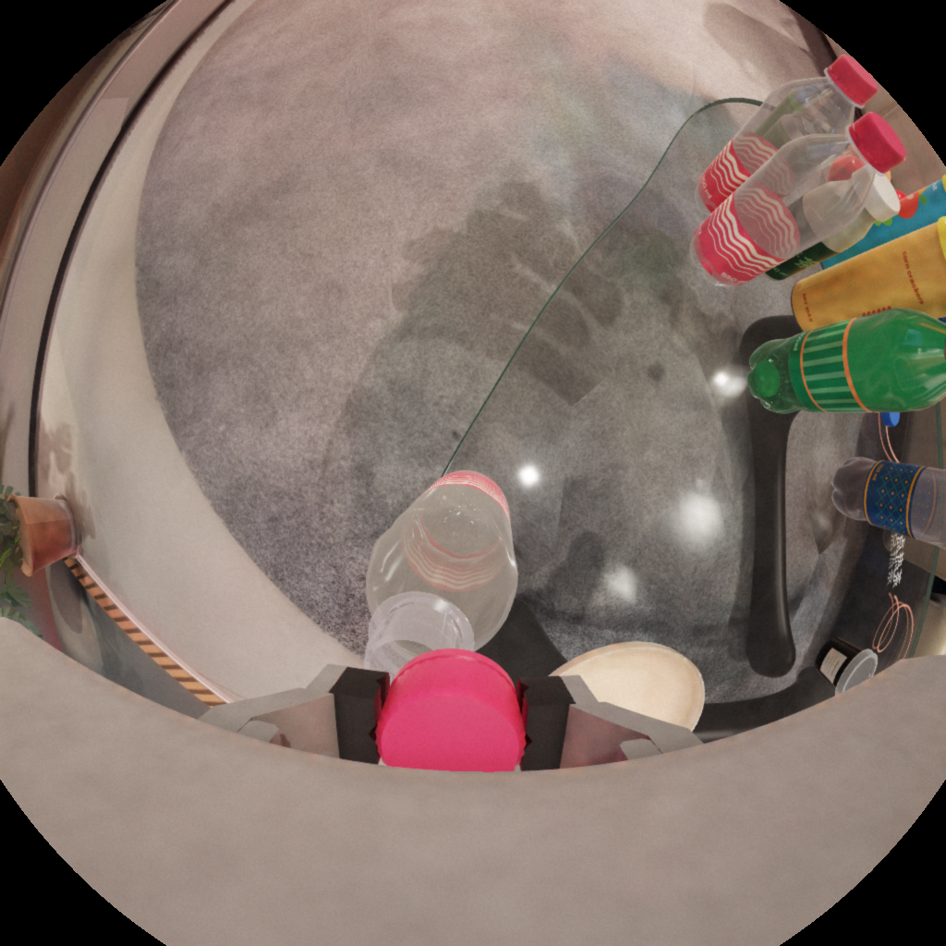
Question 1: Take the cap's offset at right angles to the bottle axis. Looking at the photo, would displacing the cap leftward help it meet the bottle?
Yes

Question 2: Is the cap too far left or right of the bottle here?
right

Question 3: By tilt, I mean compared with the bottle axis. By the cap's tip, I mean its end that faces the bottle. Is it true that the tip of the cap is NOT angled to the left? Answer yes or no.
no

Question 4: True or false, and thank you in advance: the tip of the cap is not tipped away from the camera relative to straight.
False

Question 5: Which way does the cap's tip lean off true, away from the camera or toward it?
Away

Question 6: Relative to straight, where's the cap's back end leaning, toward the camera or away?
It's leaning toward the camera.
